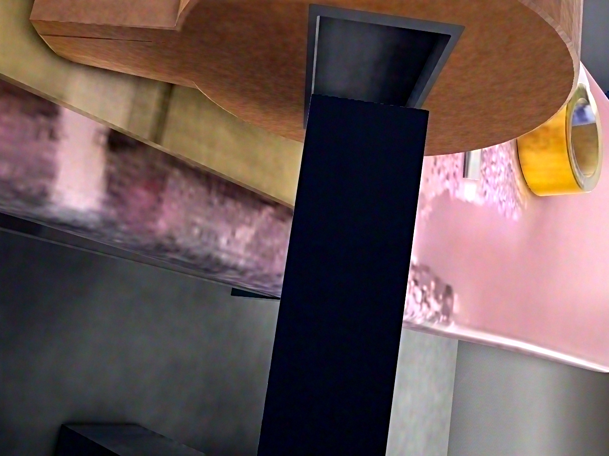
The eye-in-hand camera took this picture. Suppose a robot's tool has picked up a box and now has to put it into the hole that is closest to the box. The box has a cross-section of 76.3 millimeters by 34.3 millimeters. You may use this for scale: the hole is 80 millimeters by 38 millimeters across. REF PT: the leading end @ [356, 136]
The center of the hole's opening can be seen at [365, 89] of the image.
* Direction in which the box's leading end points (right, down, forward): [0.15, -0.98, 0.10]
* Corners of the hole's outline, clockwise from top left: [317, 15], [451, 35], [397, 138], [309, 125]
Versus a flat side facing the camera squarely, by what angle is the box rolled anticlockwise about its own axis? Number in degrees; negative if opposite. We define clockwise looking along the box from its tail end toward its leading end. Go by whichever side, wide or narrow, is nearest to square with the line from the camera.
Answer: -4
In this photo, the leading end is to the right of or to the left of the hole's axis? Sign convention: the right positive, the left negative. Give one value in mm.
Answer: -0.8
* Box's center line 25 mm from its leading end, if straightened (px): [347, 204]
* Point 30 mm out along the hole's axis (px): [354, 170]
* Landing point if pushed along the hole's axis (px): [362, 96]
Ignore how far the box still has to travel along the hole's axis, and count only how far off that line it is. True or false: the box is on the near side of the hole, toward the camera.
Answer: False
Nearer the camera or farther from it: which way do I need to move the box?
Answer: Nearer the camera.
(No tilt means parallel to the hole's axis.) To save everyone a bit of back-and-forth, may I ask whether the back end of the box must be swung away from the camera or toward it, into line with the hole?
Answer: Toward
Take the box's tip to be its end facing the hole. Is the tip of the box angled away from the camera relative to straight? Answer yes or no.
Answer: no
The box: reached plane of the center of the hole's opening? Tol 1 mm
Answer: No
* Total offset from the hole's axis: 6.2 mm
